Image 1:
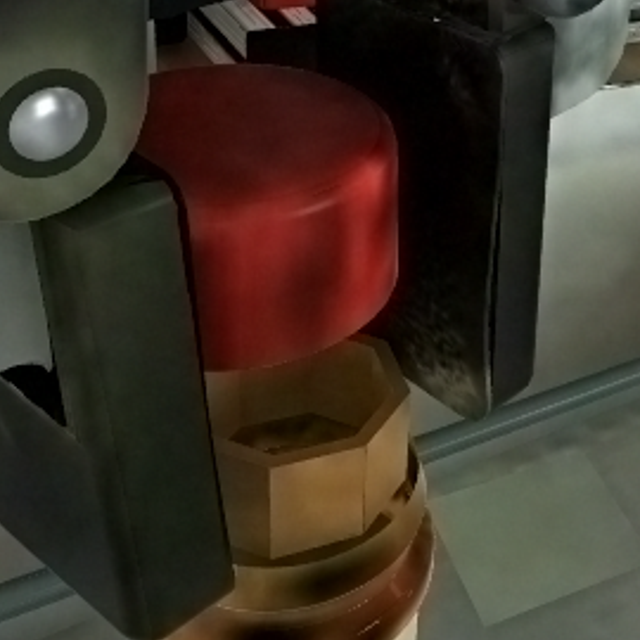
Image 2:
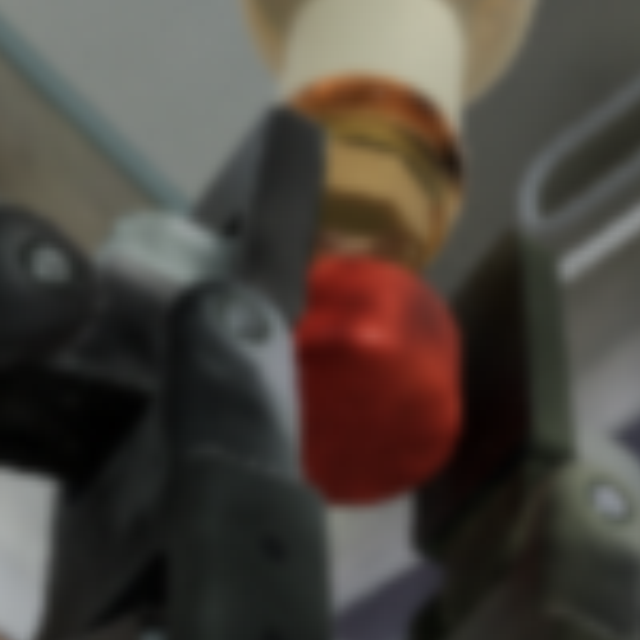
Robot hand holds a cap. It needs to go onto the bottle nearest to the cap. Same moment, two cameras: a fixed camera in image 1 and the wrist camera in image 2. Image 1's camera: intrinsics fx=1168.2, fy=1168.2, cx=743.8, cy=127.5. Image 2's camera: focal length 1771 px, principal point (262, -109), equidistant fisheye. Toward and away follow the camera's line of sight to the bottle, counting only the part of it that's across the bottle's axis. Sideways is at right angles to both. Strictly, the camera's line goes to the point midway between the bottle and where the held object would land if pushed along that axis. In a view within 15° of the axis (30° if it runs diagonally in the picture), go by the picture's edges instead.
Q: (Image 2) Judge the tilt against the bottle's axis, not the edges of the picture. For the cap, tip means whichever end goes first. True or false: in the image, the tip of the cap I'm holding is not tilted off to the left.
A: False
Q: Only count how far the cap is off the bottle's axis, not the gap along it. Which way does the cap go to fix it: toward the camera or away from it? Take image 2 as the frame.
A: Toward the camera, 3 mm.
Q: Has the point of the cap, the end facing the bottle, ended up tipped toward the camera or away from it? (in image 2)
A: Toward the camera
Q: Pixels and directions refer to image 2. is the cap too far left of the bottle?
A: no
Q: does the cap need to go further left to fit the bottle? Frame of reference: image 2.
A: yes
